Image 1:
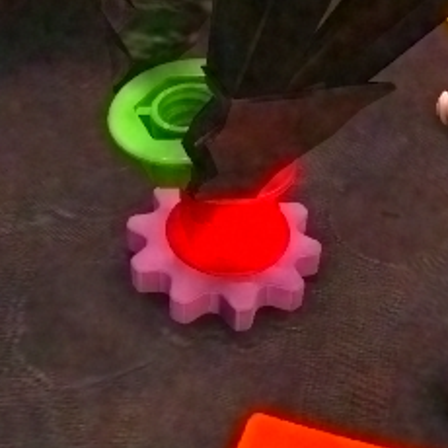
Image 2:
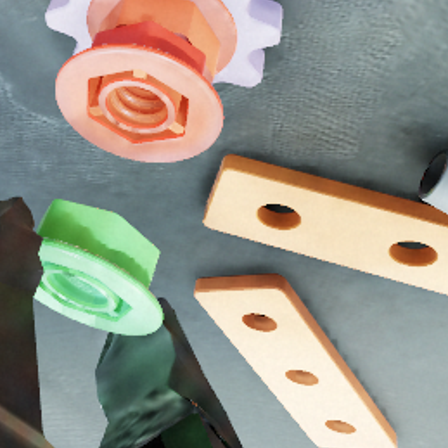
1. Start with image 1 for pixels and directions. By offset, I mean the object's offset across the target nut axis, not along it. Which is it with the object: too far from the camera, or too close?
Too close to the camera, 19.9 mm.
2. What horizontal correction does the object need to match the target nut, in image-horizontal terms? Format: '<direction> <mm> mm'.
right 8.9 mm
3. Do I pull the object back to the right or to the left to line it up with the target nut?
right
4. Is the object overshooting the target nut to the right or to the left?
left
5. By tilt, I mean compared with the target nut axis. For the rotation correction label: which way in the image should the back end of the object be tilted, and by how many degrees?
Right, 8°
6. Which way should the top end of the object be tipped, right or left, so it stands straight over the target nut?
It should be tipped right.
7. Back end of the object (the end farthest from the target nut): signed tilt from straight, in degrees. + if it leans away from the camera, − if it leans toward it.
-4°
